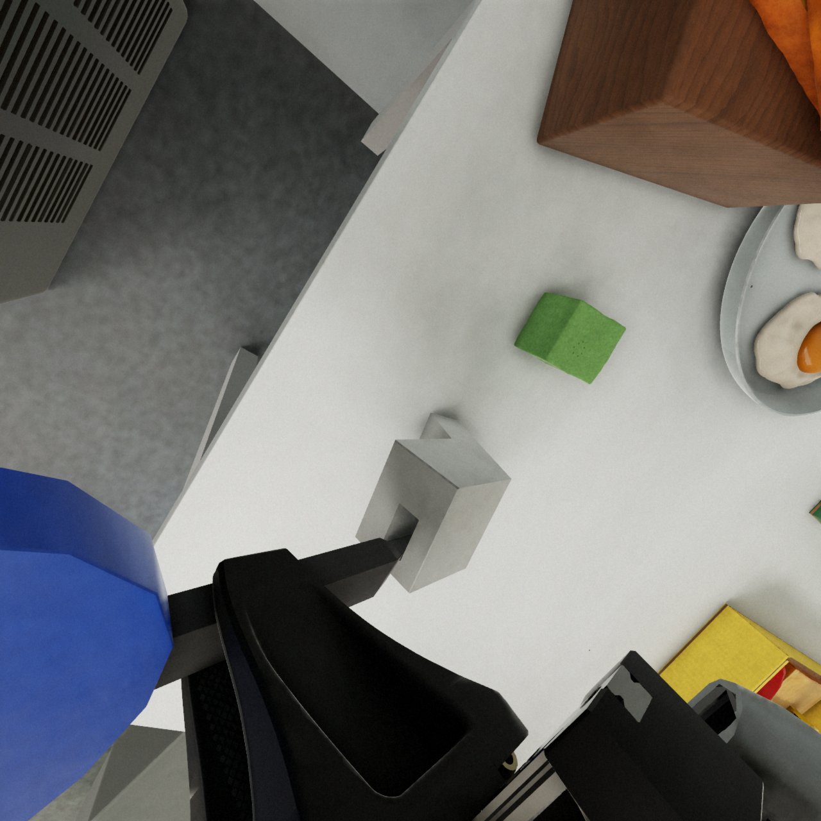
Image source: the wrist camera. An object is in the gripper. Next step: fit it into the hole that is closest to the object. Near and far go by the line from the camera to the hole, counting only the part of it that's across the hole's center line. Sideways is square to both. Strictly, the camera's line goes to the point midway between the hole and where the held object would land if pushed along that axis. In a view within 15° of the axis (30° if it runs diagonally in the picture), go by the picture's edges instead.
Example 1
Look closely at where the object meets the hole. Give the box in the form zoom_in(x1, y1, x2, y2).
zoom_in(320, 470, 490, 640)
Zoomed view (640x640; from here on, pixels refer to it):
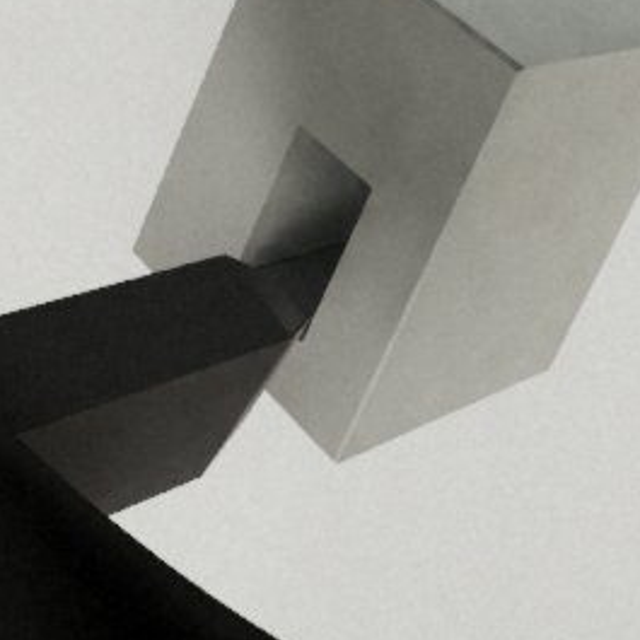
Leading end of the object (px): [265, 346]
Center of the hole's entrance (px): [300, 233]
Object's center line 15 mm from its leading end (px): [161, 383]
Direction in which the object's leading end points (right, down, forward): [0.63, 0.04, 0.78]
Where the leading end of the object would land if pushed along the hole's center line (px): [352, 317]
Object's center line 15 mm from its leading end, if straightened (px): [159, 383]
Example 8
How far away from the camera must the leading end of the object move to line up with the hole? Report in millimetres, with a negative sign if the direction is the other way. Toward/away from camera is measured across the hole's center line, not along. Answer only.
4.2
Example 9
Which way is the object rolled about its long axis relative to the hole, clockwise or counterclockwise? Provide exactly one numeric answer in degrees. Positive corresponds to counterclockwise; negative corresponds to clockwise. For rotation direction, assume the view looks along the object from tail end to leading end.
-8
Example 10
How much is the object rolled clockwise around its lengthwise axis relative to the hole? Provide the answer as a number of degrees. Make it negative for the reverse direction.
8
